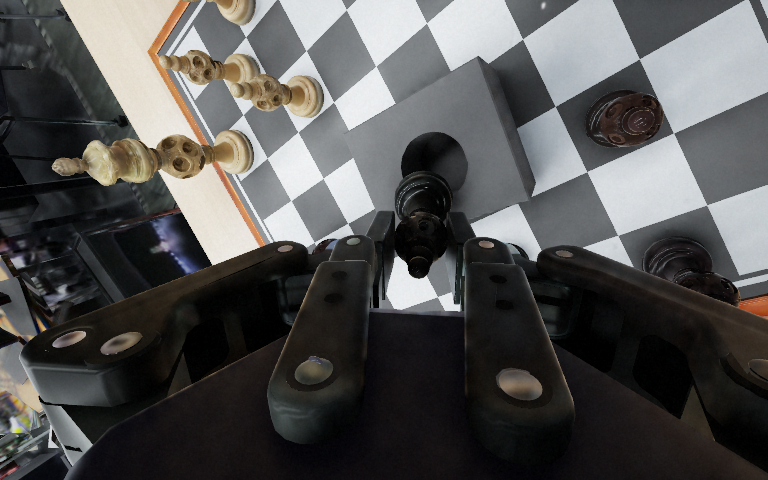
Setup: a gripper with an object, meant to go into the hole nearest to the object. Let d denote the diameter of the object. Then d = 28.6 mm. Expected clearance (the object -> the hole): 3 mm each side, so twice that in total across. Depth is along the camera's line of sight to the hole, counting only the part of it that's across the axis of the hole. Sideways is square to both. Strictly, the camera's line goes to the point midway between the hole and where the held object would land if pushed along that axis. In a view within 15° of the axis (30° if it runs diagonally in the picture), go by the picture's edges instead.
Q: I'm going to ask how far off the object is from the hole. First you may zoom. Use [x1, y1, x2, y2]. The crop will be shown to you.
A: [270, 30, 570, 330]
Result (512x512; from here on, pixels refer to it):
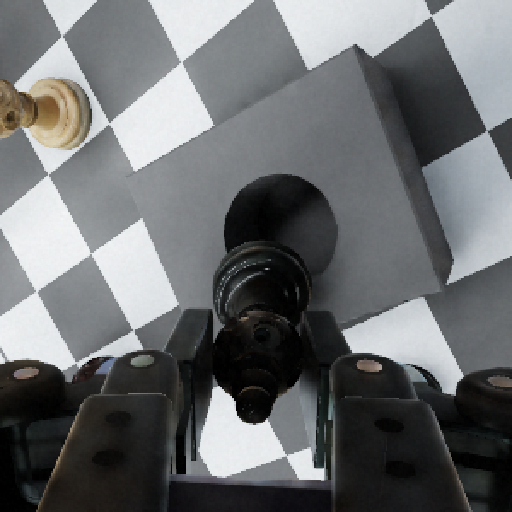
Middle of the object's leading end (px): (261, 287)
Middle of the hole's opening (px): (278, 235)
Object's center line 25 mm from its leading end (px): (260, 322)
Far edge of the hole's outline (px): (229, 261)
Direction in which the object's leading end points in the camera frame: [0.11, -0.47, 0.88]
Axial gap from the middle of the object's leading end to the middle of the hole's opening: 7 mm
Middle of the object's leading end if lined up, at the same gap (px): (270, 238)
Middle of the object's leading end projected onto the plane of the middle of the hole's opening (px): (269, 282)
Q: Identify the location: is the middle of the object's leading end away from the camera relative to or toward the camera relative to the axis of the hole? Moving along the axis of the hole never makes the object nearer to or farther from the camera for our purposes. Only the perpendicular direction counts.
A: Away
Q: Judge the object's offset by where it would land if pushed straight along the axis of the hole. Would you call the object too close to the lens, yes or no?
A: No
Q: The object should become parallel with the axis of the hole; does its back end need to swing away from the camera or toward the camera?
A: Away
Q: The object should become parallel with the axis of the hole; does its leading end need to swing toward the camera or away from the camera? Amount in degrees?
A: 13° toward
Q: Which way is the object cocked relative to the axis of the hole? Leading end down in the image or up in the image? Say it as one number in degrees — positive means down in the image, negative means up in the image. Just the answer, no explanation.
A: -17
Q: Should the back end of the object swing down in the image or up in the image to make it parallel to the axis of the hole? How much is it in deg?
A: 17° up
